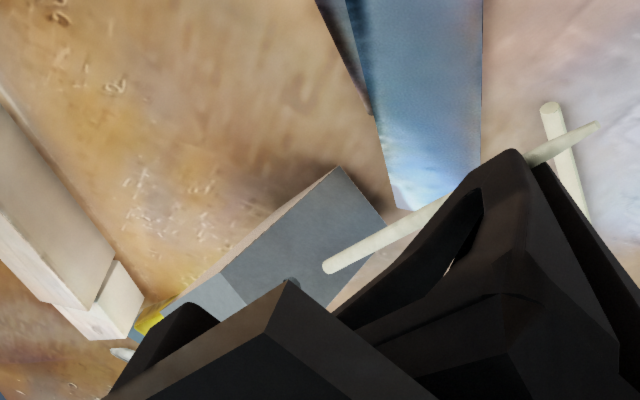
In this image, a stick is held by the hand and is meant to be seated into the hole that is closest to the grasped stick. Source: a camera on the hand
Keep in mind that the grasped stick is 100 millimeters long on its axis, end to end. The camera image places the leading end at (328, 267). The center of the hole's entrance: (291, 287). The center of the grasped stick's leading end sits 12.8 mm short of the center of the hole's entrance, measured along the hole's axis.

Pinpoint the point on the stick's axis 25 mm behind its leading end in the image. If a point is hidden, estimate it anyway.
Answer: (376, 241)
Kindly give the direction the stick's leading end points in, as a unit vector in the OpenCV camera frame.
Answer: [-0.56, 0.38, 0.74]
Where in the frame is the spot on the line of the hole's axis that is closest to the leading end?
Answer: (313, 275)
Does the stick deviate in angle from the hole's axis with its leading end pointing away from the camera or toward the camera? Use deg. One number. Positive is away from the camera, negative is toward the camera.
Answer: 0
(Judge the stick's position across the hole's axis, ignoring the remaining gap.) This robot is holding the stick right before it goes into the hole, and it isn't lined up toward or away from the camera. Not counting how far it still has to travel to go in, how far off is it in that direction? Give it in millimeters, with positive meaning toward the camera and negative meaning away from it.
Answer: -7.1 mm
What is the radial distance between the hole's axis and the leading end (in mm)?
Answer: 7.1
